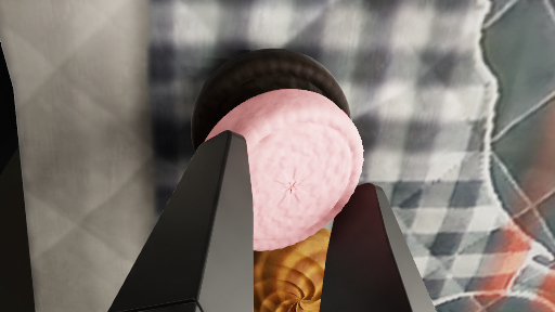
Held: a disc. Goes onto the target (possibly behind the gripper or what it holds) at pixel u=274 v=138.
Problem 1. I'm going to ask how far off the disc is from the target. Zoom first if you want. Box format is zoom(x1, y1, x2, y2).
zoom(130, 20, 420, 310)
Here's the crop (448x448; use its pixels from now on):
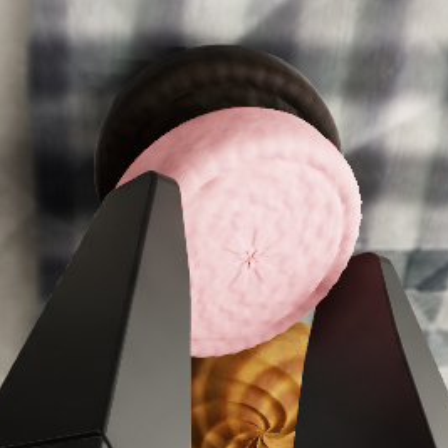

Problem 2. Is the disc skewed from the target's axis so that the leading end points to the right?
No

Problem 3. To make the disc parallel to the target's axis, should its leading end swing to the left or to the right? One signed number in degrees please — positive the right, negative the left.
14.6

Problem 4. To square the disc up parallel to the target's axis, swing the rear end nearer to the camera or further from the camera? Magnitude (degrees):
Nearer, 10.4°

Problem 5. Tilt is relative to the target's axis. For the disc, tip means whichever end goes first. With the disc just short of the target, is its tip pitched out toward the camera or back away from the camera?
Out toward the camera

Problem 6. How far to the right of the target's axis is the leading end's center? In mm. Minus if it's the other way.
-2

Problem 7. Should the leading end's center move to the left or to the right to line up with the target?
Right

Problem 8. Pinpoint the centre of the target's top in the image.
(224, 183)

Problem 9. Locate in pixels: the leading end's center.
(220, 220)

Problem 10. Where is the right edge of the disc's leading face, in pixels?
(330, 166)

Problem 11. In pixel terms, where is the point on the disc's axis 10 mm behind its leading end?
(249, 258)

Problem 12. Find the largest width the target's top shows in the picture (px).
247 px

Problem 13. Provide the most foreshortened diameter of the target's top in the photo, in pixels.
217 px

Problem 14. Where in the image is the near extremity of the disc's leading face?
(194, 114)

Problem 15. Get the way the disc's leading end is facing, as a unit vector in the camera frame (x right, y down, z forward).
[-0.42, -0.53, 0.73]

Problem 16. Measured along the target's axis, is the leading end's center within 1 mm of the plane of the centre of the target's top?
No

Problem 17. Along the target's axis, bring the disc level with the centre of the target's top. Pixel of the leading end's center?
(211, 187)

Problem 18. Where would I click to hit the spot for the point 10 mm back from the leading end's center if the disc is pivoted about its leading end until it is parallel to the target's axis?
(230, 255)

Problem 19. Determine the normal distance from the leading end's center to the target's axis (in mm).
2 mm
